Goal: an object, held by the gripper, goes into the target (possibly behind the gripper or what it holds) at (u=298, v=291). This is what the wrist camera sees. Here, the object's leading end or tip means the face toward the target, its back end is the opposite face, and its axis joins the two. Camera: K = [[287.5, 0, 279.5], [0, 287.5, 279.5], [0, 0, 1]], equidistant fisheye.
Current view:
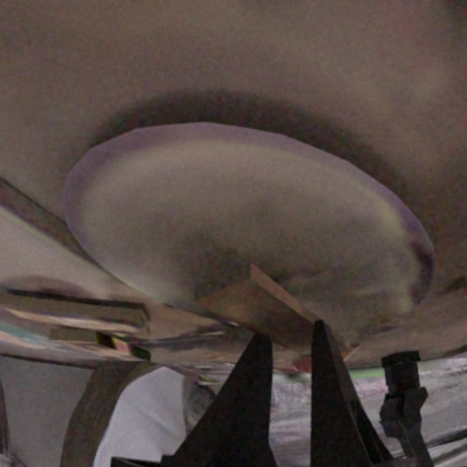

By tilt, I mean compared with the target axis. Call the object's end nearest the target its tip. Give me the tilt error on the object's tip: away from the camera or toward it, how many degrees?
Away from the camera, 3°
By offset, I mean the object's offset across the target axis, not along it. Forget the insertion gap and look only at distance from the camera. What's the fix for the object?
Move it away from the camera.
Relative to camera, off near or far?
Near
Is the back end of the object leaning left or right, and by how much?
Left, 2°
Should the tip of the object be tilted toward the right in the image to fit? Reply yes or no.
no
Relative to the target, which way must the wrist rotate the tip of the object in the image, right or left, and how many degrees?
Left, 2 degrees
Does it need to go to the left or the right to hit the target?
right
